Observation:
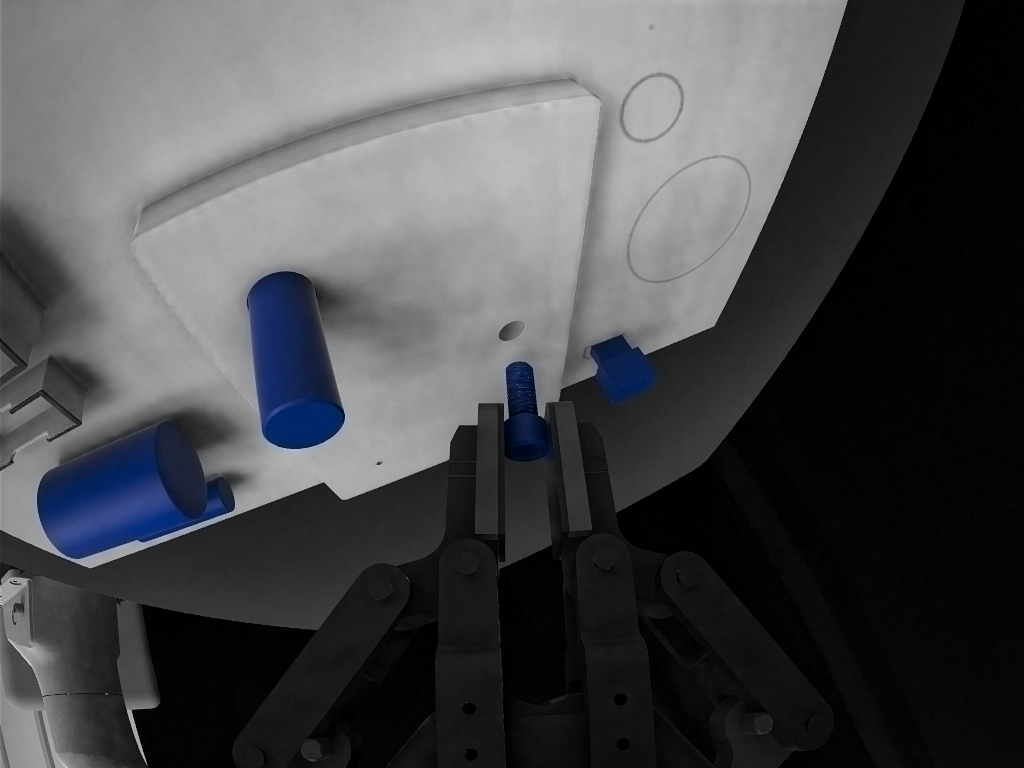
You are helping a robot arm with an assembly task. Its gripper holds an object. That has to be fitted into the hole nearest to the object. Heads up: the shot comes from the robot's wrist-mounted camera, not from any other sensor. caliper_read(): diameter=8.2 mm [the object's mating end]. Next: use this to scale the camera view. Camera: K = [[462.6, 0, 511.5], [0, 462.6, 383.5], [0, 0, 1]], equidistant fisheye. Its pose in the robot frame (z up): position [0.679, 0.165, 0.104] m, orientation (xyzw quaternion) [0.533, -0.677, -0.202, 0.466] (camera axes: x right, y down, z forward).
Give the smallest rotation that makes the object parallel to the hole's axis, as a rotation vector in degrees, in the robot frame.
[21, -5, 0]
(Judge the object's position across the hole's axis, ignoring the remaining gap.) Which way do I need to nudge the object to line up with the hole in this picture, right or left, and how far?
Right, 4.0 mm
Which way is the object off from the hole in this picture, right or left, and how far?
Left, 4.0 mm
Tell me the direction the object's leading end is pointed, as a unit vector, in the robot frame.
[-0.09, -0.36, -0.93]
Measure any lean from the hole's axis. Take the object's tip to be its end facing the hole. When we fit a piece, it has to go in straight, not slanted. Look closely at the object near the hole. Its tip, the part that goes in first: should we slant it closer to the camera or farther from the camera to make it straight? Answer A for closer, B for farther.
A
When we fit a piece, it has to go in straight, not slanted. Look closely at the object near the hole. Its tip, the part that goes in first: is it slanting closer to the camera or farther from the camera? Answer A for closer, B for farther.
B
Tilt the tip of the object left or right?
Left
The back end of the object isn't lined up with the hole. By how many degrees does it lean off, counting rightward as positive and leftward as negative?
-18.2°
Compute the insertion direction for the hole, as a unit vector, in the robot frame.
[0.00, 0.00, -1.00]
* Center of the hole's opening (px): (512, 331)
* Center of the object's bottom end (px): (519, 369)
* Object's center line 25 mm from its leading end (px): (525, 441)
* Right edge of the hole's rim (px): (524, 324)
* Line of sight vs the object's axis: 50.8 deg
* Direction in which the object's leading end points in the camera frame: [-0.06, -0.79, 0.61]
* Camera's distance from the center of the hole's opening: 14.8 cm
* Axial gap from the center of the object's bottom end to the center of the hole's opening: 14.4 mm
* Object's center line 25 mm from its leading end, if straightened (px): (557, 438)
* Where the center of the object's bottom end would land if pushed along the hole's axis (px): (500, 335)
